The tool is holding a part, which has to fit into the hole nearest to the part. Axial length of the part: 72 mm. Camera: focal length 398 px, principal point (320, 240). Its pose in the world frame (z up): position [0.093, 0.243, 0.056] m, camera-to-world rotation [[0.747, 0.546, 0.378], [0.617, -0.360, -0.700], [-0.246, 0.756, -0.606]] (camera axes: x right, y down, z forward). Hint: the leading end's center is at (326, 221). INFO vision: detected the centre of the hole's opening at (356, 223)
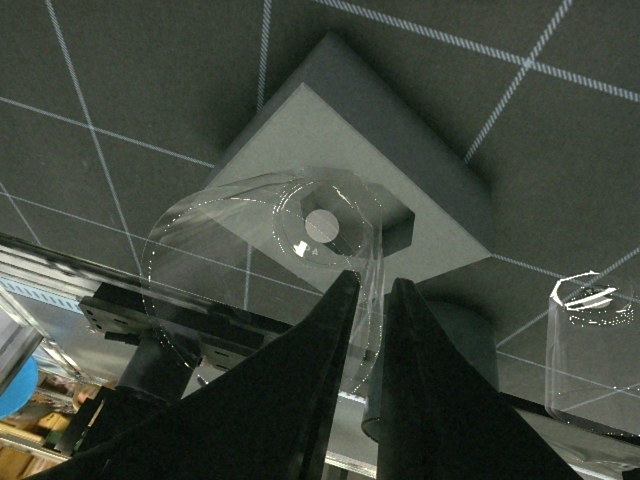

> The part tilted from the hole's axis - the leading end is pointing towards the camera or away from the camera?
away
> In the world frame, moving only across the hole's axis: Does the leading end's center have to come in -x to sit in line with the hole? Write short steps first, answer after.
Move right ≈ 12.6 mm, along [0.85, 0.52, 0.00]
Move away from the camera ≈ 14.3 mm, along [0.52, -0.85, 0.00]
x: 12.6 × 0.85 + 14.3 × 0.52 = 18.1 mm
Answer: no
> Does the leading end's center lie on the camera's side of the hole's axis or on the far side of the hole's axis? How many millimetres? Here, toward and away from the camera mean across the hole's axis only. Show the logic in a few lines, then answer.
Leading end at (326, 221), hole at (356, 223)
Gap along the axis ≈ 15.9 mm
Pushed straight in, it lands at (335, 194)
Its miss has a component of 21.9 px towards the camera
Scale that way ≈ 1.53 px/mm
Offset = 21.9 / 1.53 = 14.3 mm
Answer: 14.3 mm to the camera's side
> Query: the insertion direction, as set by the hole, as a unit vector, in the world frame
[0.00, 0.00, -1.00]
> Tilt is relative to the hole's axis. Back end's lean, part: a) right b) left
b
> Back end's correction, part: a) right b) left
a
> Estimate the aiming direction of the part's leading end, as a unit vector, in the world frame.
[0.34, -0.33, -0.88]
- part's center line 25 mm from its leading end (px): (308, 243)
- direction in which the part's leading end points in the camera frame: [0.27, -0.36, 0.89]
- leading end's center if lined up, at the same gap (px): (349, 249)
